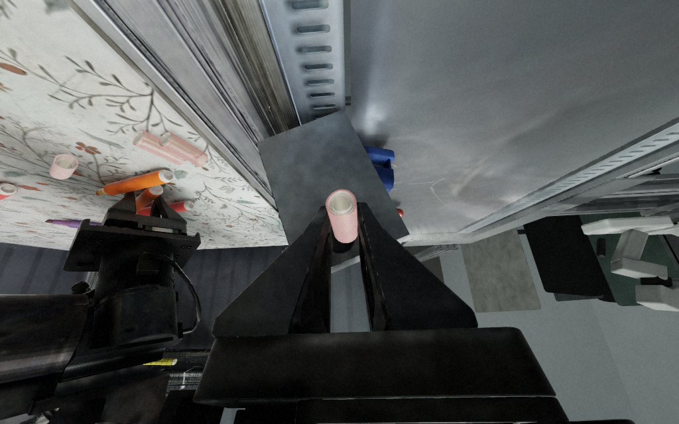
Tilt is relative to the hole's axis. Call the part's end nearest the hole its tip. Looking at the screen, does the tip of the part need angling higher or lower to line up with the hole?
Higher
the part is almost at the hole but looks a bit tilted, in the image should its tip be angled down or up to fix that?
its tip should be angled up.
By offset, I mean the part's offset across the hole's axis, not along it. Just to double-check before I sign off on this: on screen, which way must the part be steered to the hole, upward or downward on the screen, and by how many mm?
Downward, 3.0 mm
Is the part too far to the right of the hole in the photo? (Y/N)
Y
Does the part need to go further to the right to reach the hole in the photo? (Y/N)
N
